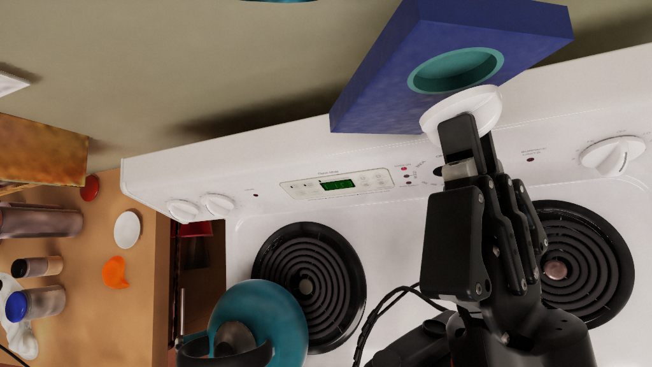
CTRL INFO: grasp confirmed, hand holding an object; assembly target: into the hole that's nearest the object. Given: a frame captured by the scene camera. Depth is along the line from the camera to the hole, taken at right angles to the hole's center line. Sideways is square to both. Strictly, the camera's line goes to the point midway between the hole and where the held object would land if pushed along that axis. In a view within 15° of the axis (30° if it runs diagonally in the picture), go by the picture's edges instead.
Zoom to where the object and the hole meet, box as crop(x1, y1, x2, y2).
crop(350, 10, 530, 190)
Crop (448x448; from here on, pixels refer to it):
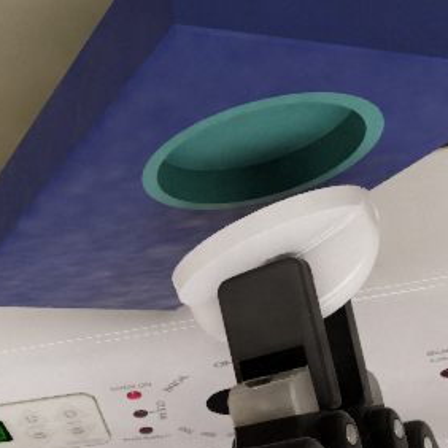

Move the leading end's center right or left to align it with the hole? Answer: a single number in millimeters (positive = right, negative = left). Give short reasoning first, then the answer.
Leading end at (267, 242), hole at (257, 159)
Gap along the axis ≈ 23.6 mm
Pushed straight in, it lands at (255, 158)
Its miss has a component of 1.8 px left
Scale that way ≈ 4.14 px/mm
Offset = 1.8 / 4.14 = 0.4 mm
So: 0.4

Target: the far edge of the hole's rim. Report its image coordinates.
(262, 197)

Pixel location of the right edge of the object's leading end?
(370, 198)

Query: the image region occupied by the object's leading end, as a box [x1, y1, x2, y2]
[172, 185, 369, 289]

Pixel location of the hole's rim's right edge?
(366, 131)

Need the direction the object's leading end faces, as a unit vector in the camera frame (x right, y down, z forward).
[-0.28, -0.93, 0.23]

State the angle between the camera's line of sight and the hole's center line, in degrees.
65°

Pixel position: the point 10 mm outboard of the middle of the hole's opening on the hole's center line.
(262, 194)

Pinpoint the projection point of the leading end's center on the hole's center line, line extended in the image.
(269, 242)
